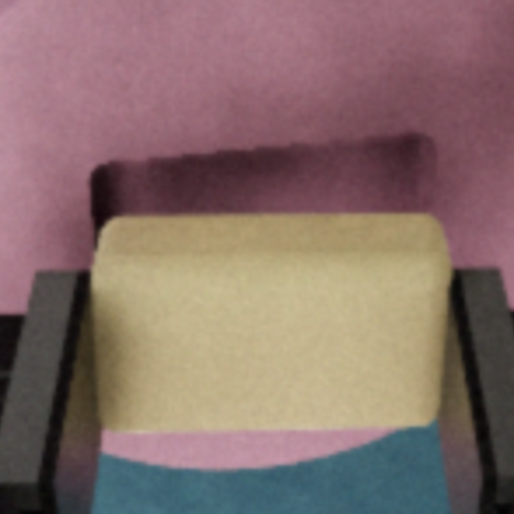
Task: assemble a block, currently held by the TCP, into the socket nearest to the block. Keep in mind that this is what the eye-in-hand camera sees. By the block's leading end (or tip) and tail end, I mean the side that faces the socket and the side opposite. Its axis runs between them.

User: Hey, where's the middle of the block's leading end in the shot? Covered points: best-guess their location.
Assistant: [270, 292]
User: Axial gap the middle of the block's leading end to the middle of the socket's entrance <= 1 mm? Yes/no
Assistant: No
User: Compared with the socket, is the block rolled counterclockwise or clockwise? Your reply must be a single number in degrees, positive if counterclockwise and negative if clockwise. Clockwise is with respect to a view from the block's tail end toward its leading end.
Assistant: -1.4
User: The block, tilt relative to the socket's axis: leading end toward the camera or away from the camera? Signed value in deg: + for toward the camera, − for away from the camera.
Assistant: -11.6
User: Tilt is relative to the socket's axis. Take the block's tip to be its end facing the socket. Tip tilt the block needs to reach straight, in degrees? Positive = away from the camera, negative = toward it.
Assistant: -11.6°
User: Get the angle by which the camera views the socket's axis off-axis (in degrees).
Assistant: 37.5 degrees
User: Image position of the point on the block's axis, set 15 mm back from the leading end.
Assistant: [271, 353]
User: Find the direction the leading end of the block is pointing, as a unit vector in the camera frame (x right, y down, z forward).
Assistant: [-0.05, -0.48, 0.88]
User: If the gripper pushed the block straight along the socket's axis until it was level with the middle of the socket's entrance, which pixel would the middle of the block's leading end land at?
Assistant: [261, 250]
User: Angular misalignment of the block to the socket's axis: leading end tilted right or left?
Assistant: Right
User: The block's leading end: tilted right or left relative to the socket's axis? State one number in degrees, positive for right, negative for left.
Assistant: 6.0
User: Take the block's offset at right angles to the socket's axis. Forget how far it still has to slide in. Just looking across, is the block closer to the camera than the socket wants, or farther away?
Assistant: farther away
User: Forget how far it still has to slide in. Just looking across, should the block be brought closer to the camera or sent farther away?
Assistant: closer
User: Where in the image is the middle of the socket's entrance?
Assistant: [266, 232]
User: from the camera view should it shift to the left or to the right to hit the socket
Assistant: to the right
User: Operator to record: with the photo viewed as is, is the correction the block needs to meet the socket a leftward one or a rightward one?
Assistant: Rightward
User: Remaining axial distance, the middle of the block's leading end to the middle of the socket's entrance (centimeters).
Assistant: 0.9 cm
